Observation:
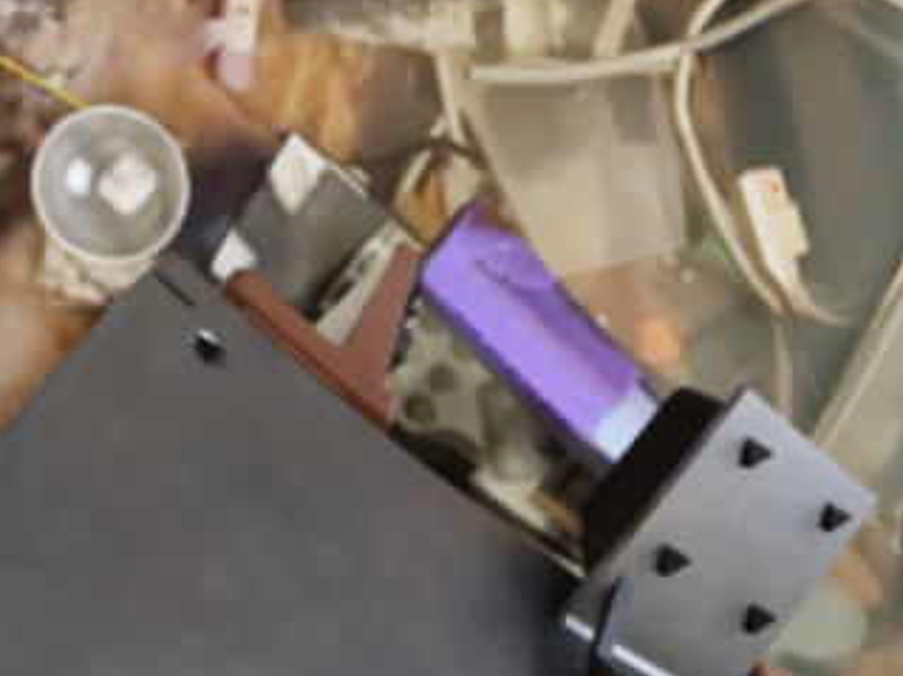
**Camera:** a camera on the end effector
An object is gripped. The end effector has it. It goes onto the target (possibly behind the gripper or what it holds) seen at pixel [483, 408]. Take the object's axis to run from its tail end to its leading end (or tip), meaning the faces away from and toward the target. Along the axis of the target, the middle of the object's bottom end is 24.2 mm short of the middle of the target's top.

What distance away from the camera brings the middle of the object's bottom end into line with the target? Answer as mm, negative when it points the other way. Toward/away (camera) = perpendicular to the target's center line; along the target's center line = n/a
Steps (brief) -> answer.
Leading end at (535, 354), target at (483, 408)
Gap along the axis ≈ 24.2 mm
Pushed straight on, it lands at (489, 364)
Its miss has a component of 14.8 px farther from the camera
Scale that way ≈ 3.84 px/mm
Offset = 14.8 / 3.84 = 3.9 mm
Final answer: -3.9
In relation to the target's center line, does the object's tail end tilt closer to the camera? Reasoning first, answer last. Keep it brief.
If it were straight, the object would be seen about 28° from end-on
It's seen about 33° from end-on
Its tail end leans 33 - 28 = 5° farther from the camera, so its leading end points closer to the camera
Final answer: No
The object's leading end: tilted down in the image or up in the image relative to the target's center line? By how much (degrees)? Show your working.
Leading end at (535, 354)
10 mm back along its center line: (561, 348)
If it were straight, that would be at (557, 349)
The difference has a component of 0.4 px up in the image
At about 4.77 px/mm, that's 0.4 / 4.77 = 0.1 mm
Its tail end leans asin(0.1 / 10) = 1° that way, so its leading end points down in the image
Final answer: Down, 1 degree
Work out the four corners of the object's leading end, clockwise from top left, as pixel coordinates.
(460, 207), (658, 414), (611, 490), (395, 278)
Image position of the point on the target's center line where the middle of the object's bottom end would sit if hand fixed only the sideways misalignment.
(529, 403)
